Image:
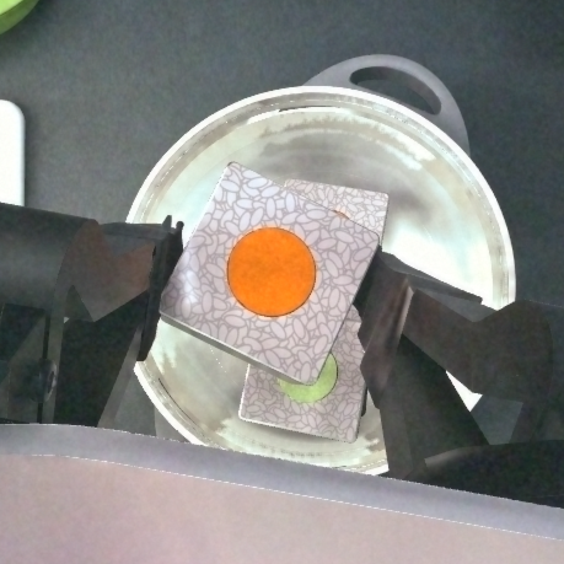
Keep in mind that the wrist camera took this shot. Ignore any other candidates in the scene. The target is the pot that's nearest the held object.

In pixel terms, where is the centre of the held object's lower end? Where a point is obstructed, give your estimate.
[259, 285]
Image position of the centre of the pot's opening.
[309, 279]
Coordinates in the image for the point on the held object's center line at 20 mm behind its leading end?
[270, 274]
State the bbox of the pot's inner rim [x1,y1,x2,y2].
[122, 92, 507, 476]
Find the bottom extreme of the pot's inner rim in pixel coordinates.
[310, 478]
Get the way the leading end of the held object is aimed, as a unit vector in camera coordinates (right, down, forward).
[-0.14, 0.13, 0.98]
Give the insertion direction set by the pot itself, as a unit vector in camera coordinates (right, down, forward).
[0.09, 0.10, 0.99]
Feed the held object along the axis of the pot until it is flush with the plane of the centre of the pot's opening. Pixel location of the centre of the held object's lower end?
[273, 294]
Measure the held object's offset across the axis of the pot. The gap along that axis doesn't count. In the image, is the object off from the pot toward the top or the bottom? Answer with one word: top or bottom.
bottom
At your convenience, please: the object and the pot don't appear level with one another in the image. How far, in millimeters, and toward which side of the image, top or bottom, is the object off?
Toward the bottom, 4.4 mm
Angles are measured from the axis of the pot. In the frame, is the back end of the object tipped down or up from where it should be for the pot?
up
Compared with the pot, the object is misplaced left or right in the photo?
Left
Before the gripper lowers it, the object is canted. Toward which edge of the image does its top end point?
Right
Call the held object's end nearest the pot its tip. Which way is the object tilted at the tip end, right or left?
Left
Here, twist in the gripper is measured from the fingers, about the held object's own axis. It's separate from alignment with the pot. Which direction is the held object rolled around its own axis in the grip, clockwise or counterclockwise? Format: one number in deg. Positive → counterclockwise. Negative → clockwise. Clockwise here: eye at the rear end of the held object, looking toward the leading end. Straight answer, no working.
-15
